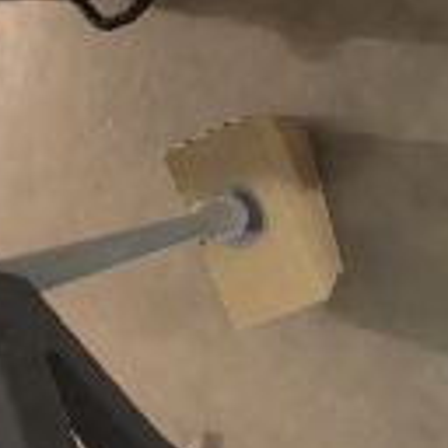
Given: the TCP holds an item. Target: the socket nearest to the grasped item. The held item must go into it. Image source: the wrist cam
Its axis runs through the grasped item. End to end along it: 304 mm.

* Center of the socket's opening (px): [237, 217]
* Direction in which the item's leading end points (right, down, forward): [0.35, 0.08, 0.93]
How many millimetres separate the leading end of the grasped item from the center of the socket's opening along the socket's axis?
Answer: Hard to tell when looking along the axis: roughly 0 to 15 mm. A side view would help.
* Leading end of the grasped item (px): [229, 215]
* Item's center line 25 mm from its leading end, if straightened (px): [215, 223]
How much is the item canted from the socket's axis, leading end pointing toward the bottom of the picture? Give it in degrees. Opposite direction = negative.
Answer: 4
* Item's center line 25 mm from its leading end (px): [213, 218]
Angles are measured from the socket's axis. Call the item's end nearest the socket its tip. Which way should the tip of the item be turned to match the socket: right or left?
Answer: Left
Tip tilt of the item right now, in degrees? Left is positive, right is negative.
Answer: -2°
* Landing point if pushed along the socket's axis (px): [232, 213]
